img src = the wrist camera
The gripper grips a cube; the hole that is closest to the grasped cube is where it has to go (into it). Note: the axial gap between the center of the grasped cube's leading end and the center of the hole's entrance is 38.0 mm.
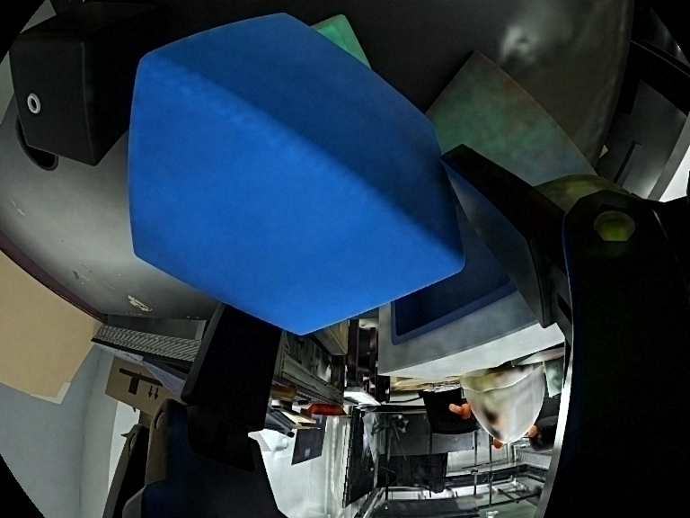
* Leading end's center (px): (370, 230)
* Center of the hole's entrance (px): (434, 248)
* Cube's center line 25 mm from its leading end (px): (297, 184)
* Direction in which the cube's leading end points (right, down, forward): [0.79, 0.44, 0.42]
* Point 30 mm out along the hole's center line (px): (372, 224)
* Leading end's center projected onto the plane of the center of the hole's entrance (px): (462, 264)
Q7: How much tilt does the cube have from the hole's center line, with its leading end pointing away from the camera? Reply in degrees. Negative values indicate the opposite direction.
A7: 5
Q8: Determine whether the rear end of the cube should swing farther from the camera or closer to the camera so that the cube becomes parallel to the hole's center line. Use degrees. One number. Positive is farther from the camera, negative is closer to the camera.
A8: 5
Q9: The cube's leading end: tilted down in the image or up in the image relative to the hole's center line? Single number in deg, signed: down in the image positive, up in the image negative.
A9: 12
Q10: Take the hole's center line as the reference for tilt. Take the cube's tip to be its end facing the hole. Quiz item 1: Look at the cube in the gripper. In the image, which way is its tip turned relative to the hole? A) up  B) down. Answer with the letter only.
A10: B
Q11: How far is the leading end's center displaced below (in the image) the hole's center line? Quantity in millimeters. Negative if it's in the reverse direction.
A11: 1.9
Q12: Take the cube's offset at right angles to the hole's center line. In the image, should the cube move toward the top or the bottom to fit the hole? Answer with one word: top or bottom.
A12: top
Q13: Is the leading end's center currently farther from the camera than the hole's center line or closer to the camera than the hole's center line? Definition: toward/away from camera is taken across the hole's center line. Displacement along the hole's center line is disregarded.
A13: Closer
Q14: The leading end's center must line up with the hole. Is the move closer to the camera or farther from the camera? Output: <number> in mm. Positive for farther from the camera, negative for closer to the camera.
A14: 19.4
